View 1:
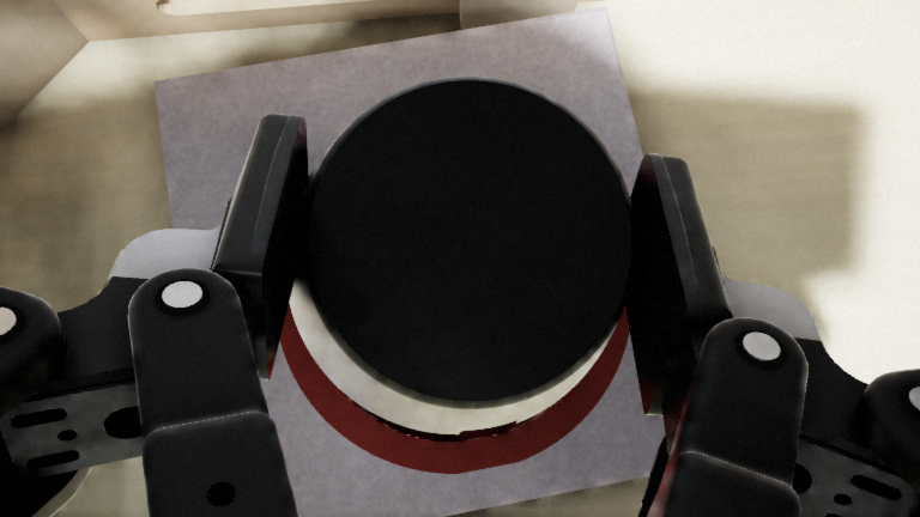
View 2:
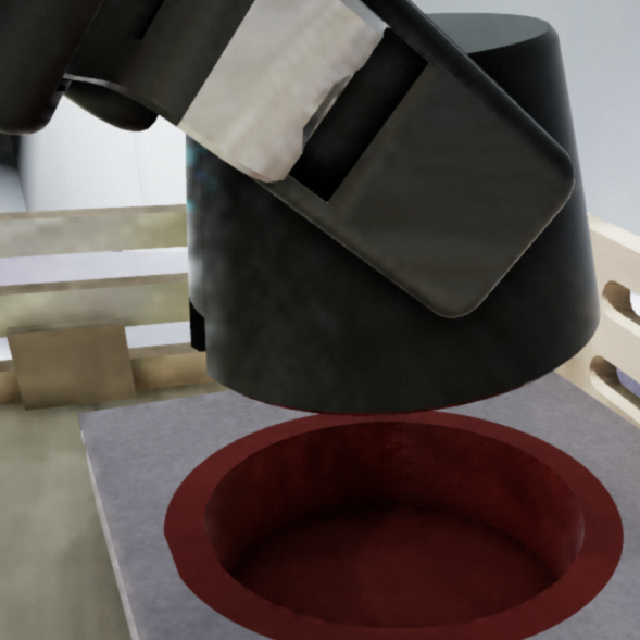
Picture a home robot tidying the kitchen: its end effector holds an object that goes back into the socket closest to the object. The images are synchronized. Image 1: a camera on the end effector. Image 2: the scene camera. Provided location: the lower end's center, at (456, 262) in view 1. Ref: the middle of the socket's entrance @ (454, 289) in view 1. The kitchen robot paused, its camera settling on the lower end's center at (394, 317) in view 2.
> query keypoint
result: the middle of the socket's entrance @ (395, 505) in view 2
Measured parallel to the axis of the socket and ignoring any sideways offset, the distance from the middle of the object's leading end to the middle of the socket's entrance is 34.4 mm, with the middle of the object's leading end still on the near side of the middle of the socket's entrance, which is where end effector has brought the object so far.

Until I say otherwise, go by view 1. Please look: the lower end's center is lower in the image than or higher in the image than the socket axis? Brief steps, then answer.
Lower end at (456, 262), socket at (454, 289)
Gap along the axis ≈ 34.4 mm
Pushed straight in, it lands at (454, 292)
Its miss has a component of 3.2 px toward the bottom of the picture
Scale that way ≈ 4.46 px/mm
Offset = 3.2 / 4.46 = 0.7 mm
Final answer: Lower
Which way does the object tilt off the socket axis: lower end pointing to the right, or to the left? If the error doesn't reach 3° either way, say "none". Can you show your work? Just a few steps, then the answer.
Lower end at (456, 262)
30 mm back along its center line: (468, 244)
If it were straight, that would be at (459, 222)
The difference has a component of 8.5 px to the right
At about 6.72 px/mm, that's 8.5 / 6.72 = 1.3 mm
Its tail end leans asin(1.3 / 30) = 2° that way, so its lower end points to the left
Final answer: none
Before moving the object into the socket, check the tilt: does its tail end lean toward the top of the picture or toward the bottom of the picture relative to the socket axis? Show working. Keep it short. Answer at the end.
Lower end at (456, 262)
30 mm back along its center line: (468, 244)
If it were straight, that would be at (459, 222)
The difference has a component of 21.6 px toward the bottom of the picture
At about 6.54 px/mm, that's 21.6 / 6.54 = 3.3 mm
Its tail end leans asin(3.3 / 30) = 6° that way, so its lower end points toward the top of the picture
Final answer: Down
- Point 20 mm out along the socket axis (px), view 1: (455, 272)
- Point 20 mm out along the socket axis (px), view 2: (397, 402)
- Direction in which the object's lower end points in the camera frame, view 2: [0.07, 0.80, 0.60]
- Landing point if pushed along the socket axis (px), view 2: (391, 506)
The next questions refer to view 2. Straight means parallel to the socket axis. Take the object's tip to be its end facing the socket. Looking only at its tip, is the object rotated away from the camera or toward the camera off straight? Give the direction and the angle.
Away from the camera, 4°
